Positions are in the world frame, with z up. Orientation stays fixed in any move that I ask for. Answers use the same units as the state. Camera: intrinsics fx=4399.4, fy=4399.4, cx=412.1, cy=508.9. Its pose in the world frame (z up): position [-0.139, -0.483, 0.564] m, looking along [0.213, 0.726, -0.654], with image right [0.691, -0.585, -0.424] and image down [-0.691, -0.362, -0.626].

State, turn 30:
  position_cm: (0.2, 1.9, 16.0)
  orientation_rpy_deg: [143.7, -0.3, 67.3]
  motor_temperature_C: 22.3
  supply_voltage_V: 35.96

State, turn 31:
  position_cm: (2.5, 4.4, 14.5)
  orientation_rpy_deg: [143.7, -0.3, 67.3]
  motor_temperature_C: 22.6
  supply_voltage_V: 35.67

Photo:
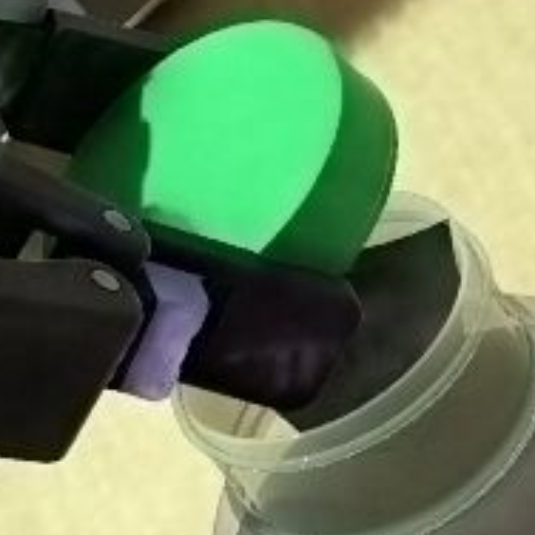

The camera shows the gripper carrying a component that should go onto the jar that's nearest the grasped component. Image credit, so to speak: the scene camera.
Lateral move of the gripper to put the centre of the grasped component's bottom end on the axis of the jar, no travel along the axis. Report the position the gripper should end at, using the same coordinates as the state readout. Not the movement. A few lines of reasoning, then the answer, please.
Now at (2.5, 4.4, 14.5)
Move by (-0.5, -2.1, 0.0)
x: 2.5 - 0.5 = 2.0
y: 4.4 - 2.1 = 2.3
z: 14.5 + 0.0 = 14.5
So: (2.0, 2.3, 14.5)
